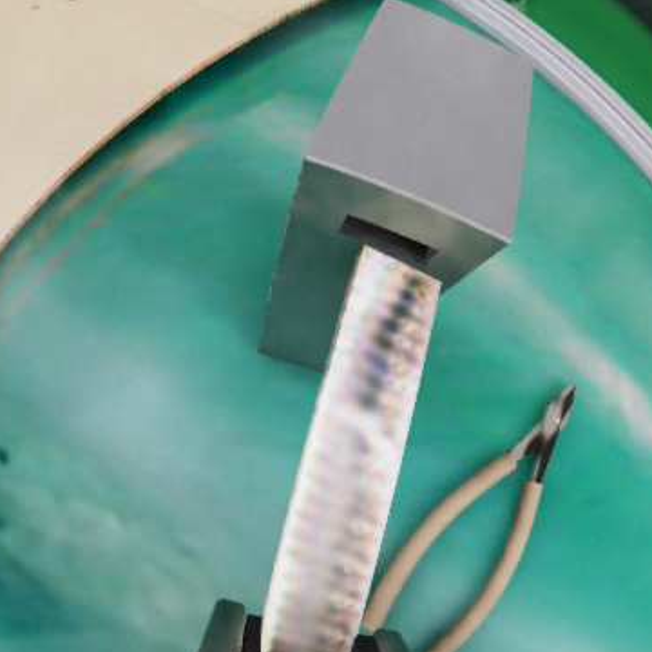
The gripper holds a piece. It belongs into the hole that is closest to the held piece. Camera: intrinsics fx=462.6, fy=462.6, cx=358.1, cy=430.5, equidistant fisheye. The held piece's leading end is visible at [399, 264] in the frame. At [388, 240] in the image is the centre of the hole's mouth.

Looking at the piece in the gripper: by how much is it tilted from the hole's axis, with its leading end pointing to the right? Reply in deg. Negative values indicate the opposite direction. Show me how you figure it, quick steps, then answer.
Leading end at [399, 264]
50 mm back along its center line: [310, 607]
If it were straight, that would be at [303, 614]
The difference has a component of 6.1 px to the right
At about 7.42 px/mm, that's 6.1 / 7.42 = 0.8 mm
Its back end leans asin(0.8 / 50) = 1° that way, so its leading end points to the left
So: -1
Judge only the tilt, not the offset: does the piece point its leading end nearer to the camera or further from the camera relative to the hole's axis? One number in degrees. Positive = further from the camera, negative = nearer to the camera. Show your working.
Leading end at [399, 264]
50 mm back along its center line: [310, 607]
If it were straight, that would be at [303, 614]
The difference has a component of 7.8 px further from the camera
At about 2.0 px/mm, that's 7.8 / 2.0 = 3.9 mm
Its back end leans asin(3.9 / 50) = 4° that way, so its leading end points nearer to the camera
So: -4
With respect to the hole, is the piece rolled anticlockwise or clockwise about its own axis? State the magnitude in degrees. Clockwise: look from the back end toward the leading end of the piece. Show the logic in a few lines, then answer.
Across its leading end, its midline runs from [360, 250] to [437, 278]
Matched to the hole, that would run from [360, 250] to [437, 278]
So it's rolled about 0°
So: 0 deg
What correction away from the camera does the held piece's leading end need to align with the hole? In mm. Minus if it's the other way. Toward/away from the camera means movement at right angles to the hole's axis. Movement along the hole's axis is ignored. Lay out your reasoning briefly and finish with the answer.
Leading end at [399, 264], hole at [388, 240]
Gap along the axis ≈ 1.4 mm
Pushed straight in, it lands at [401, 256]
Its miss has a component of 11.0 px further from the camera
Scale that way ≈ 3.46 px/mm
Offset = 11.0 / 3.46 = 3.2 mm
So: -3.2
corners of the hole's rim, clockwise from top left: [347, 214], [439, 250], [424, 265], [338, 232]
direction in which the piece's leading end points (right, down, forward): [0.25, -0.97, 0.05]
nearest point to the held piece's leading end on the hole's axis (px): [385, 248]
